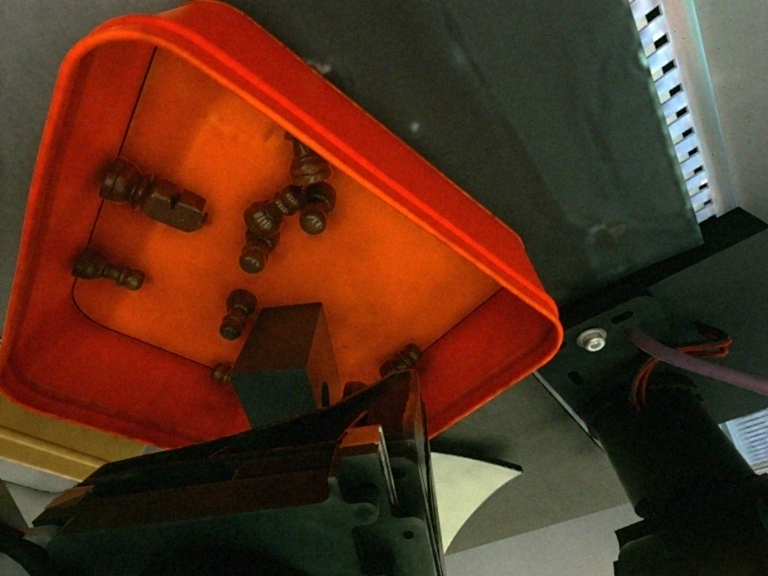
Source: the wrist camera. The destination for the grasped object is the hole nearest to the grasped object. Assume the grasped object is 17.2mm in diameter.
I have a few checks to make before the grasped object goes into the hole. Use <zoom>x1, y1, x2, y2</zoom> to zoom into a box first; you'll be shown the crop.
<zoom>290, 340, 390, 440</zoom>
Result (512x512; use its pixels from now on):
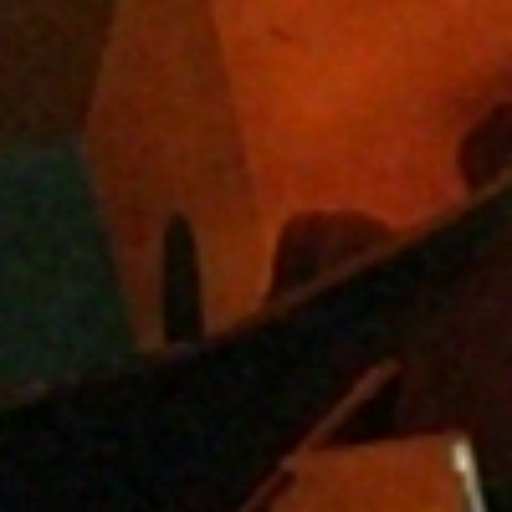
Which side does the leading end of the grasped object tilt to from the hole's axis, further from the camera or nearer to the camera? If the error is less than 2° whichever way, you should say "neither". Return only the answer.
Further
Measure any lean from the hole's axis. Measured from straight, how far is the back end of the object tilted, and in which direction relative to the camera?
14°, toward the camera
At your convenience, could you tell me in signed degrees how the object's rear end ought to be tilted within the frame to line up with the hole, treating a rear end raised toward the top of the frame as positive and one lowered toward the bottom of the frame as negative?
+3°
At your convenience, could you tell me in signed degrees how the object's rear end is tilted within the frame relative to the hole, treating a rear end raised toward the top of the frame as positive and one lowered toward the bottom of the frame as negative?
-3°
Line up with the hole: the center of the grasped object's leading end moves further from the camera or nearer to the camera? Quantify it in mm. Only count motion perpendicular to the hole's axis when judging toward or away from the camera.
Can't tell exactly from this view: somewhere between 2 mm nearer and 8 mm further. A closer look or another angle would help.
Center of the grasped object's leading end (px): [302, 296]
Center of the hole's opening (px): [183, 302]
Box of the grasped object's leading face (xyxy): [266, 207, 335, 386]
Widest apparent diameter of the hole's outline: 190 px
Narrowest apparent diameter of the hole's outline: 41 px
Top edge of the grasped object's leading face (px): [300, 206]
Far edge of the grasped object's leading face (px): [336, 293]
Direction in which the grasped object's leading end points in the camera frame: [-0.95, 0.12, 0.29]
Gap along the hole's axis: 12 mm
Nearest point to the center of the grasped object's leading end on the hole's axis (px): [302, 290]
